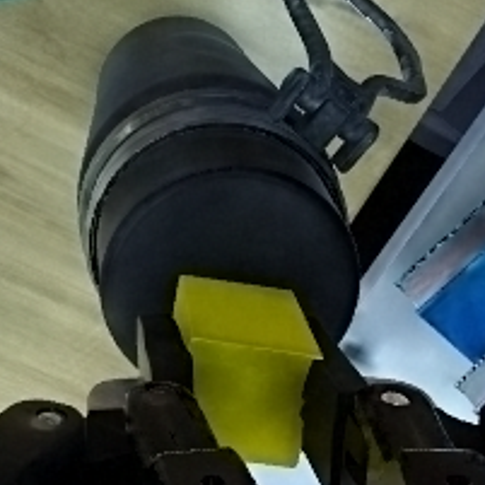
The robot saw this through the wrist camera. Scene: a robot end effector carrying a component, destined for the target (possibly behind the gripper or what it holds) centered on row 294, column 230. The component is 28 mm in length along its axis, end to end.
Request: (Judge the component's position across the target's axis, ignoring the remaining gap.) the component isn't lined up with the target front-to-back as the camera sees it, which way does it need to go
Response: forward, toward the camera
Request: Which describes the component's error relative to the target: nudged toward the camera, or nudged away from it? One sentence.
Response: It's nudged away from the camera.
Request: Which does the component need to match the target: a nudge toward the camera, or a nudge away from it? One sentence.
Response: It needs a nudge toward the camera.
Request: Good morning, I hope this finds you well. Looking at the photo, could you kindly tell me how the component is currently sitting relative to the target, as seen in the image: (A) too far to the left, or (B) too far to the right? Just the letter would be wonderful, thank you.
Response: A
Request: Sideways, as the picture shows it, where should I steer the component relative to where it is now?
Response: Further right
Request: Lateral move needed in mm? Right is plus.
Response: 3.4 mm
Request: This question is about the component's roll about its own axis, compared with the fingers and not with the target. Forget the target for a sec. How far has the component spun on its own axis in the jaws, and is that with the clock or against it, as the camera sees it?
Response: 6 degrees with the clock
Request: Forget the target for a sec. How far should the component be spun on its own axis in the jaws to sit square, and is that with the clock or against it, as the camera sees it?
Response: 6 degrees against the clock
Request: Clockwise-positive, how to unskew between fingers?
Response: -6°
